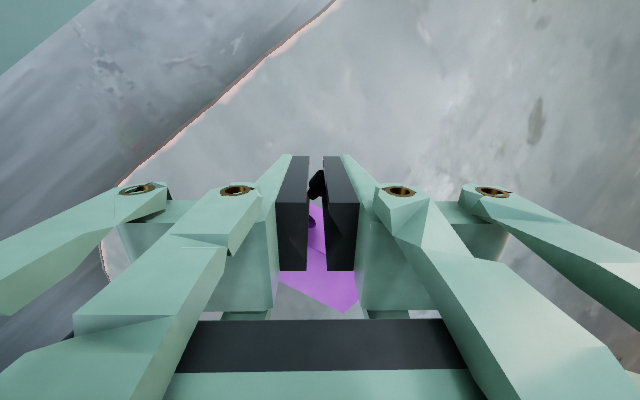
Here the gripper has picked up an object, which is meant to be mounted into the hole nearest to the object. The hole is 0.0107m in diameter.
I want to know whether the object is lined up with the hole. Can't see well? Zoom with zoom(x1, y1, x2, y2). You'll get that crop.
zoom(230, 150, 330, 250)
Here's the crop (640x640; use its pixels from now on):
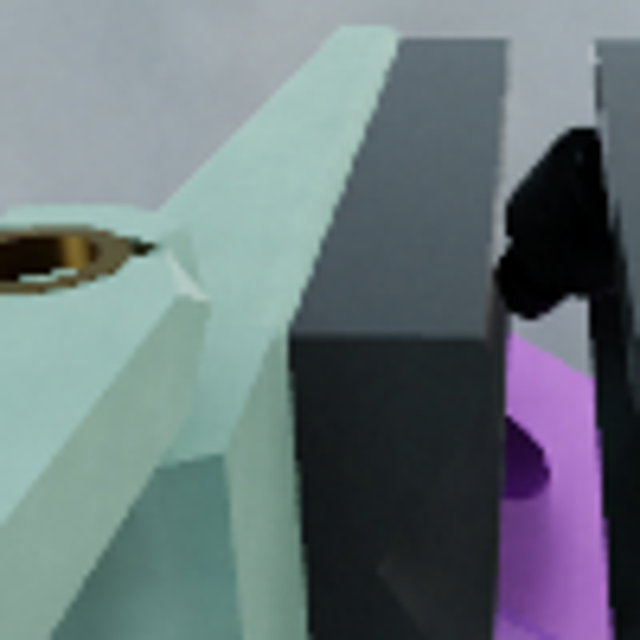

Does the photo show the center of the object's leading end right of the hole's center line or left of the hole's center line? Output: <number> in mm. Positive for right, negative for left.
-4.8

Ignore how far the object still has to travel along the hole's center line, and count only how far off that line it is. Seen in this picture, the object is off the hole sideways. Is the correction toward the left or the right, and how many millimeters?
Toward the right, 4.8 mm

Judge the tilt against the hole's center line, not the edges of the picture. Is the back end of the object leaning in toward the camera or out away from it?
toward

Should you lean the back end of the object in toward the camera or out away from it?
away

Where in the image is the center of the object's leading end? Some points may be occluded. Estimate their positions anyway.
(518, 292)

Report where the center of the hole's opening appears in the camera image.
(490, 448)

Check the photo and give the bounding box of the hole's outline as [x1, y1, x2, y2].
[428, 398, 550, 500]

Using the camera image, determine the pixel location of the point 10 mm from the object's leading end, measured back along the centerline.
(586, 217)

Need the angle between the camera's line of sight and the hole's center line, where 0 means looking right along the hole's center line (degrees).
57°

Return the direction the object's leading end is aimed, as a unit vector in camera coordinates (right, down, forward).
[-0.49, 0.50, 0.71]

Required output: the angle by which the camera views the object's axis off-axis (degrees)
44°

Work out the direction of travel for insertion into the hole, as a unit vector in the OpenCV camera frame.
[-0.51, 0.73, 0.46]

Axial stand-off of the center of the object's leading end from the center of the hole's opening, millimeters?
12.6 mm

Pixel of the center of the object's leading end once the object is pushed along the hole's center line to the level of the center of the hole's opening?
(438, 413)
